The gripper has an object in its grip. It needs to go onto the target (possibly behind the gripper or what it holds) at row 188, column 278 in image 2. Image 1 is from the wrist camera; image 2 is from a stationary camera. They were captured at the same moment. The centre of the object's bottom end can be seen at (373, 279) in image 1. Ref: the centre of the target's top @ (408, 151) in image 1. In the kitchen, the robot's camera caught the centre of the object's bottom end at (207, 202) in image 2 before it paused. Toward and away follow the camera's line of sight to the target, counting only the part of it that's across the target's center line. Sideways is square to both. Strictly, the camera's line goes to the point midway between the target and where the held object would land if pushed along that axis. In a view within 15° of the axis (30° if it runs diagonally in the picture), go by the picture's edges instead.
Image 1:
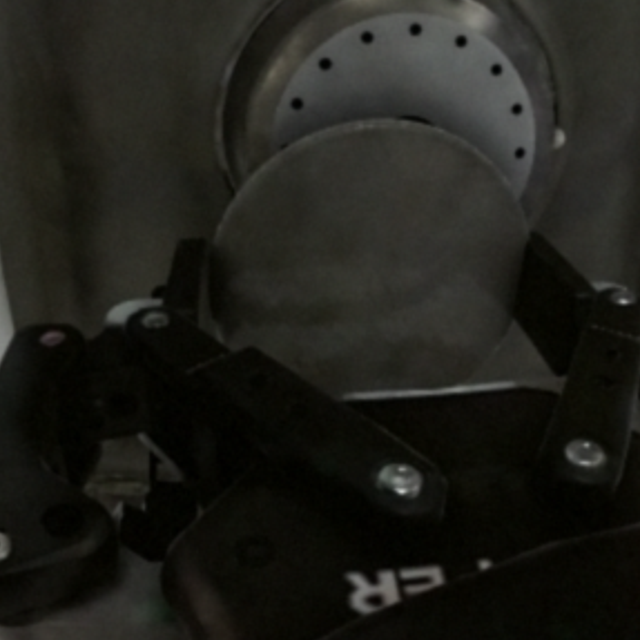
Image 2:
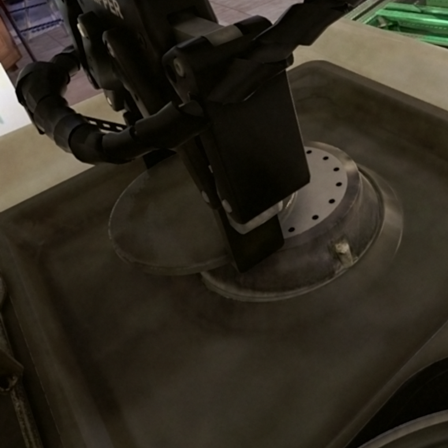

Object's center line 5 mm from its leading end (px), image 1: (377, 288)
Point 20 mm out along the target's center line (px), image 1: (428, 178)
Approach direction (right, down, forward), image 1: [0.00, -0.38, 0.93]
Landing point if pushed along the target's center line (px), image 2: (213, 216)
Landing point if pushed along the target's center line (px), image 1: (368, 263)

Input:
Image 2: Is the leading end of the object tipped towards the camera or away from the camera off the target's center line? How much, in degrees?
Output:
1 degree away

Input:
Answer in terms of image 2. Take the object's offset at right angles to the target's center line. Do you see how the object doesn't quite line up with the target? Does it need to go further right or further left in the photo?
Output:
It needs to go further right.

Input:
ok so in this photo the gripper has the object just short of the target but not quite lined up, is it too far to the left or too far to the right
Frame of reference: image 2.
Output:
too far to the left

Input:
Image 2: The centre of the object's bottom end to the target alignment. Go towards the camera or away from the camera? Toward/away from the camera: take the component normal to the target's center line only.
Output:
Away

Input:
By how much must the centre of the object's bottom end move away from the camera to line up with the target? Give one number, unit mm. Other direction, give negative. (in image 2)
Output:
2.3

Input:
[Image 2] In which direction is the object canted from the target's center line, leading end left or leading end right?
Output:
Left

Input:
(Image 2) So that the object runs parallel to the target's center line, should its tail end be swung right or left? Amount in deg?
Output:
2 degrees left

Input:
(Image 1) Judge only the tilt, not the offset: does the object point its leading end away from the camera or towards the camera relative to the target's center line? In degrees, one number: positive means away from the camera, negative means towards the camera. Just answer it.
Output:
0
